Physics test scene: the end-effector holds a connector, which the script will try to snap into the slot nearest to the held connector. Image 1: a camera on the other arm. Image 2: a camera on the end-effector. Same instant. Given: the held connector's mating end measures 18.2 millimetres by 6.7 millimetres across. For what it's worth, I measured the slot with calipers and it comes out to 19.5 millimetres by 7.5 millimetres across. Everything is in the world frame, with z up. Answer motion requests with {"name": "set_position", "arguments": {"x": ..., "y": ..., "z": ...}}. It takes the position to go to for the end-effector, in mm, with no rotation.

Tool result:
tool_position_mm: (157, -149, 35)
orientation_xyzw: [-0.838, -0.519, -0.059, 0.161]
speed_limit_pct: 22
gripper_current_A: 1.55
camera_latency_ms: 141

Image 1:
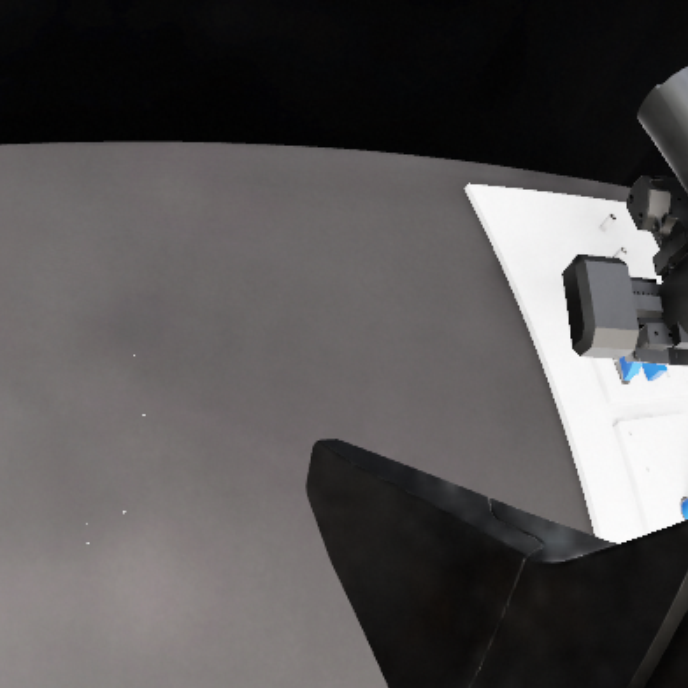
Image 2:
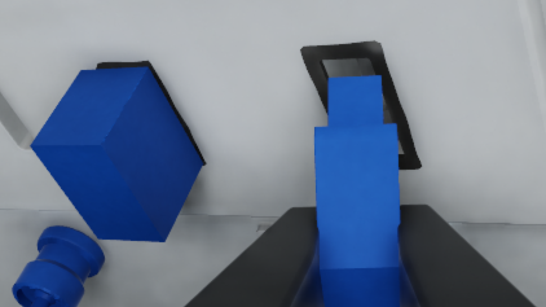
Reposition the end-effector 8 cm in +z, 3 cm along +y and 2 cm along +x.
{"name": "set_position", "arguments": {"x": 177, "y": -119, "z": 115}}
